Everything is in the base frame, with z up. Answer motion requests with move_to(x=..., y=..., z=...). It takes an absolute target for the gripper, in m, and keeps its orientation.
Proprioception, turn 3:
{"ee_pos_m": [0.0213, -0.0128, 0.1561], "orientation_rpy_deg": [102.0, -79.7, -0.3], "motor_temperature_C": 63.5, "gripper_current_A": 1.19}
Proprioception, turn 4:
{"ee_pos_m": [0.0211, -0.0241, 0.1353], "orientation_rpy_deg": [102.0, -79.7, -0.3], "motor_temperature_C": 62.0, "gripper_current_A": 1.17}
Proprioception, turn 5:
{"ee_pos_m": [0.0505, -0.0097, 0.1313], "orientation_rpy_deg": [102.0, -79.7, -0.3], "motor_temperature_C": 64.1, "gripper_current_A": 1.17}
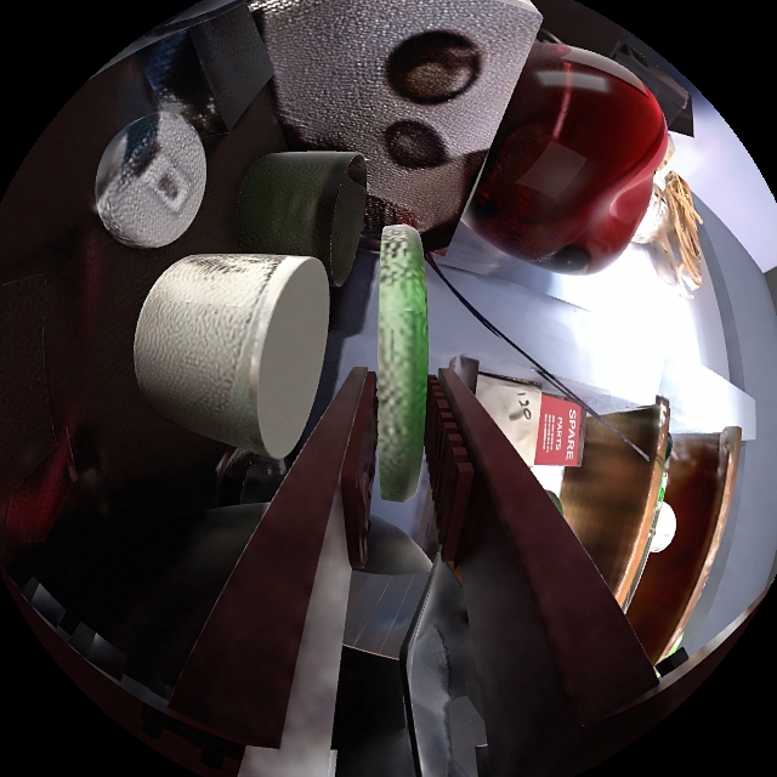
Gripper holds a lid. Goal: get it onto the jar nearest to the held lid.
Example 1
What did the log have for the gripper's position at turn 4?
[0.0211, -0.0241, 0.1353]
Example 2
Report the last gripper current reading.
1.17 A
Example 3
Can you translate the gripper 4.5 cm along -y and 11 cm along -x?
move_to(x=-0.0595, y=-0.0547, z=0.1313)
